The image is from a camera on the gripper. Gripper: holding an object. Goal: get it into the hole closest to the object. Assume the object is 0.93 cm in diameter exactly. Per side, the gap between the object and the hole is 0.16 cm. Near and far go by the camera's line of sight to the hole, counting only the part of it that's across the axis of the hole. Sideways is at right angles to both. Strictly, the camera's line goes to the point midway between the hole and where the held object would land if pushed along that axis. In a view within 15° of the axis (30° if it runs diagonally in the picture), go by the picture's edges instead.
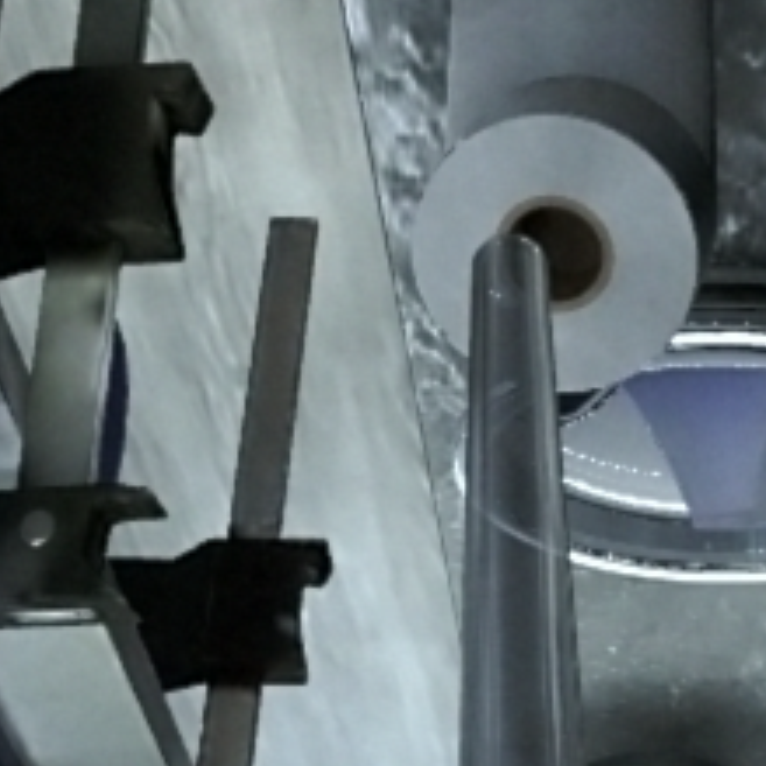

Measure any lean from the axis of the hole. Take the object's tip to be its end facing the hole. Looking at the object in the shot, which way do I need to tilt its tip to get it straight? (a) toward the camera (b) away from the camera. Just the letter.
a
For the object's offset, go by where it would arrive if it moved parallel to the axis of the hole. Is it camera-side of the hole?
No.
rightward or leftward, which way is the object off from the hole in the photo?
leftward
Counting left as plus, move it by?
-3.6 mm
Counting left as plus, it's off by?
3.6 mm
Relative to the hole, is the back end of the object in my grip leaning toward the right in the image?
Yes
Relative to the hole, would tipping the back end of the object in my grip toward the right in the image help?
No
